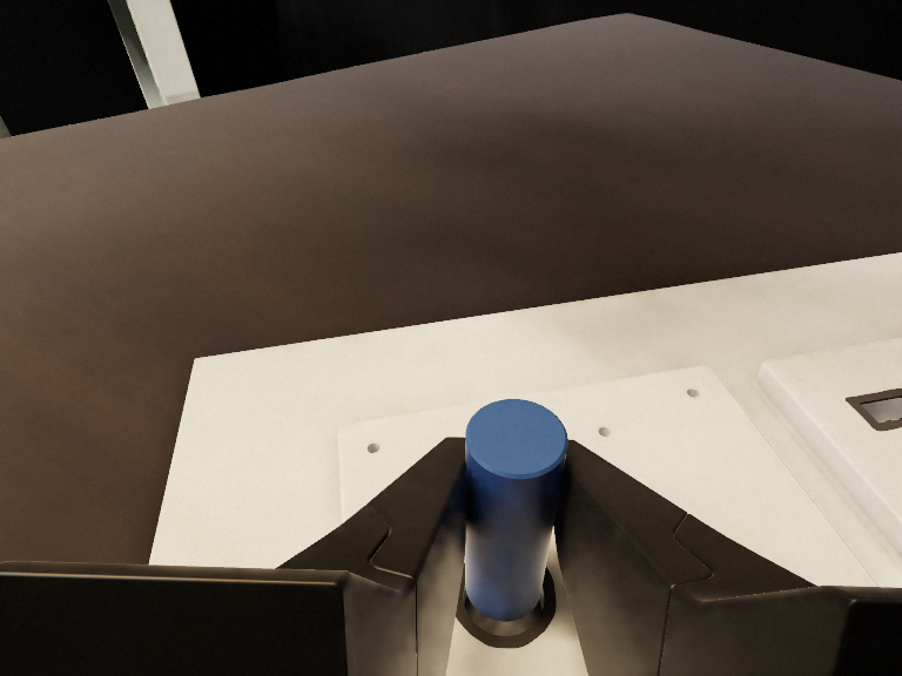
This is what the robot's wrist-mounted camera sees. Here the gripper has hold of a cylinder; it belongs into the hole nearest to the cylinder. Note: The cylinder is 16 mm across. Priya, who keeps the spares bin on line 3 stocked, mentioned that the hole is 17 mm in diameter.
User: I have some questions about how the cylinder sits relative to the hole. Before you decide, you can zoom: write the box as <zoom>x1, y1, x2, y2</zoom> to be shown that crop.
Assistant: <zoom>340, 336, 680, 676</zoom>
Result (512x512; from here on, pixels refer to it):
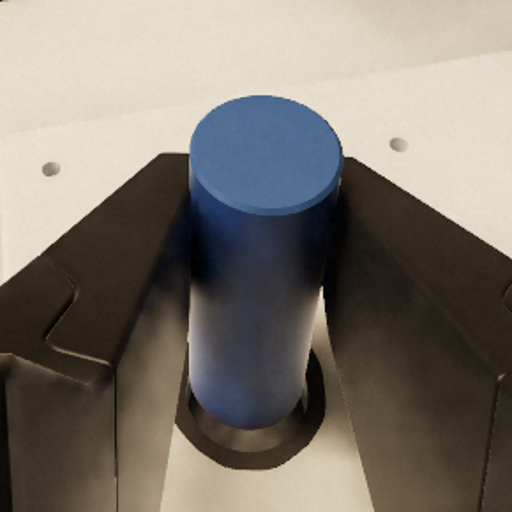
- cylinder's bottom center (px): x=245, y=373
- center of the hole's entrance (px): x=246, y=388
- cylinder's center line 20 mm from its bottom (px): x=252, y=297
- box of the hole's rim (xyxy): [185, 331, 308, 452]
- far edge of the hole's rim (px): x=248, y=331
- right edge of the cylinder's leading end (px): x=303, y=378
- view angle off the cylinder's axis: 26°
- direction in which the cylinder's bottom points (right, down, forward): [0.02, 0.76, 0.66]
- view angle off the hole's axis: 25°
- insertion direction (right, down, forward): [0.04, 0.76, 0.65]
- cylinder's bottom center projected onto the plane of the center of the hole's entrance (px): x=245, y=377
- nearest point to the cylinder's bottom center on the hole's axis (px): x=246, y=384
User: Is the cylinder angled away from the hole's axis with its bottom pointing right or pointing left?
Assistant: left
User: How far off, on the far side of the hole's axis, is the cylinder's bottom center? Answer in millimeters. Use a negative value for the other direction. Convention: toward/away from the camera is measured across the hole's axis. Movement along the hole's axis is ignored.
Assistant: 1.6
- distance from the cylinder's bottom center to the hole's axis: 1.6 mm
